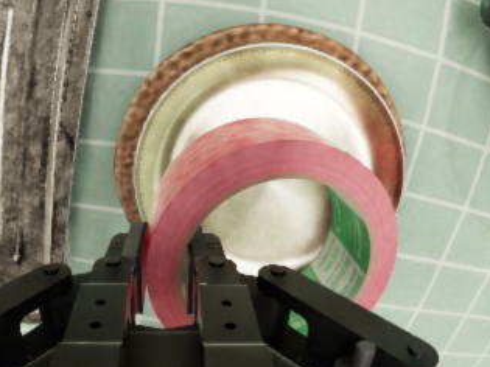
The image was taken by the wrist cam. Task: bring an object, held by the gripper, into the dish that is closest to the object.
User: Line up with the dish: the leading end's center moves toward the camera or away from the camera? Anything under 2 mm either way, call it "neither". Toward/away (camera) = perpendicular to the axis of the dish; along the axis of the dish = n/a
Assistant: Toward
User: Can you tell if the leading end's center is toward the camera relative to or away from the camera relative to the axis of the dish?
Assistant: Away
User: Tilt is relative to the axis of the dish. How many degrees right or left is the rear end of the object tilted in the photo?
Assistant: 9° right.
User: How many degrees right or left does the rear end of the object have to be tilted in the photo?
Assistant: 9° left.
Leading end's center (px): (258, 224)
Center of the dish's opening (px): (274, 189)
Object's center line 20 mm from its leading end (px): (267, 245)
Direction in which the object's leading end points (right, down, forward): [0.00, -0.46, 0.89]
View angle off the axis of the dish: 23 degrees
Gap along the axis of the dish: 10.6 mm
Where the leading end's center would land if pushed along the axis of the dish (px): (256, 215)
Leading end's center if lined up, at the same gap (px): (277, 198)
